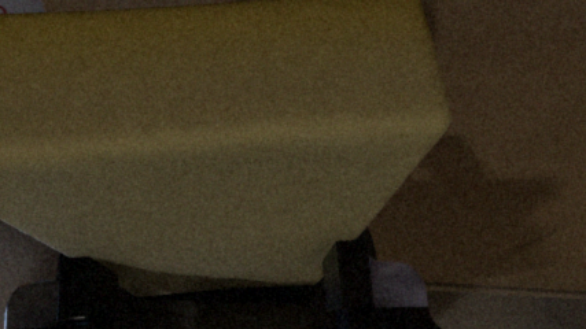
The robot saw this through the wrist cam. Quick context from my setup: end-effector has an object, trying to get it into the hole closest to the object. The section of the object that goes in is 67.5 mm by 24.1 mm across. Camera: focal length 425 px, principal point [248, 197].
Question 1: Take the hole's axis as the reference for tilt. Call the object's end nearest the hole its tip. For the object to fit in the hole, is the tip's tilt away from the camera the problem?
Yes
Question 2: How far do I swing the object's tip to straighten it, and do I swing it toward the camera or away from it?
5°, toward the camera
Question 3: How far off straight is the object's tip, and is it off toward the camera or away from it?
5°, away from the camera
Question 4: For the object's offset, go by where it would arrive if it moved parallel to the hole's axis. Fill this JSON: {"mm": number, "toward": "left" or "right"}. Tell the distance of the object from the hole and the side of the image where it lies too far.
{"mm": 3, "toward": "right"}
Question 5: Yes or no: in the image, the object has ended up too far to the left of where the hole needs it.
No
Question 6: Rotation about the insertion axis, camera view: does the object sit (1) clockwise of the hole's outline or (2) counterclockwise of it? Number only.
2
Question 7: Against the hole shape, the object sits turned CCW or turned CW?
CCW
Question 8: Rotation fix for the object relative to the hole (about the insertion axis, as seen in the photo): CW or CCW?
CW
